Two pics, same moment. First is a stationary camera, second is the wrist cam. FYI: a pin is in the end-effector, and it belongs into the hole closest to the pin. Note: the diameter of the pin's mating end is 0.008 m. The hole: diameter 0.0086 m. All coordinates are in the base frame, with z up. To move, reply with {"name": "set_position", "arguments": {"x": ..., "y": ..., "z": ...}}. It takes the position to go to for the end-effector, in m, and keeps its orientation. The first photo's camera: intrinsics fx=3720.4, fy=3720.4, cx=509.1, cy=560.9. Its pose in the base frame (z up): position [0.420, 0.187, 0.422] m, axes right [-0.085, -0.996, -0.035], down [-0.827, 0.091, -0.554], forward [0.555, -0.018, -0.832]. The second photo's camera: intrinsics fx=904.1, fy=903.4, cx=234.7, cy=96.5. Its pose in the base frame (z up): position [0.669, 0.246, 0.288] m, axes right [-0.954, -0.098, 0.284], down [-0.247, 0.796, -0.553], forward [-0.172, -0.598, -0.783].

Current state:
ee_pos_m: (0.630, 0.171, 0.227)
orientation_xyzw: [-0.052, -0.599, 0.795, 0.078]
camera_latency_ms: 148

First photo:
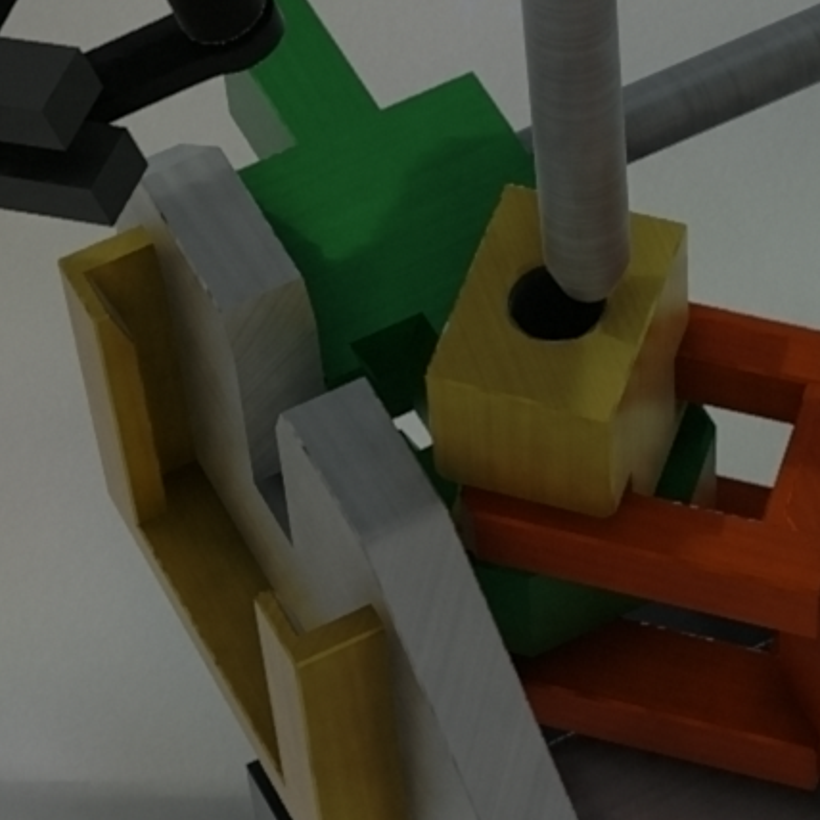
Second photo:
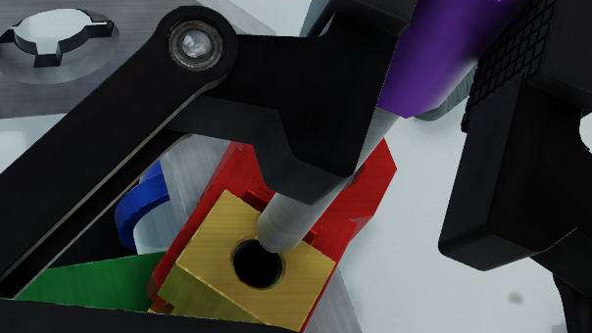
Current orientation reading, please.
[-0.052, -0.599, 0.795, 0.078]
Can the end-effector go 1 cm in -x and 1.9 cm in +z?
{"name": "set_position", "arguments": {"x": 0.620, "y": 0.171, "z": 0.246}}
